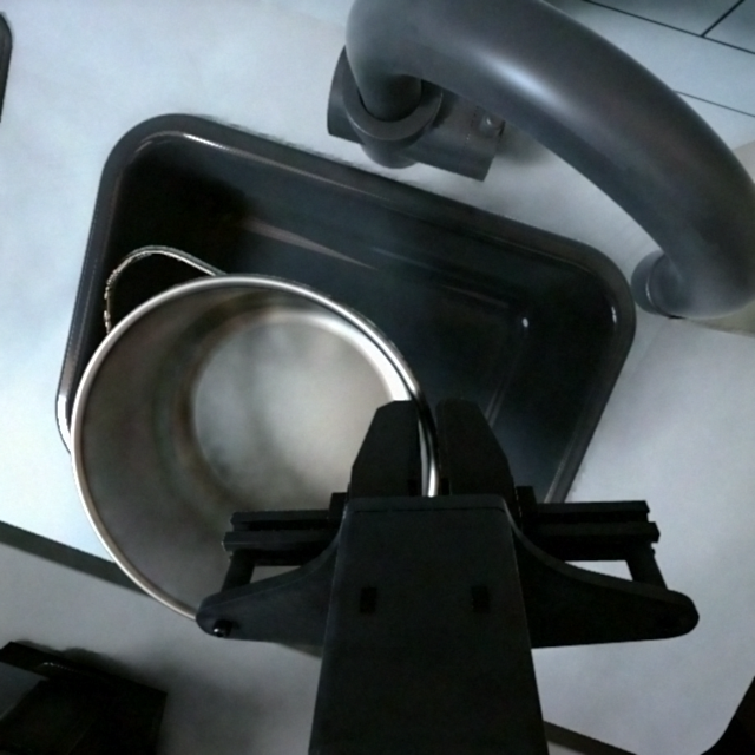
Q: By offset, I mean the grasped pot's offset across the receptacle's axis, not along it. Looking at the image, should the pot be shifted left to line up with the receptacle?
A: No
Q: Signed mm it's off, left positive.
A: 8.1 mm
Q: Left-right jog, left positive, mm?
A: -8.1 mm
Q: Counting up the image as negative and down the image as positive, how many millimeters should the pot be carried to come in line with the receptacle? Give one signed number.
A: -13.7 mm
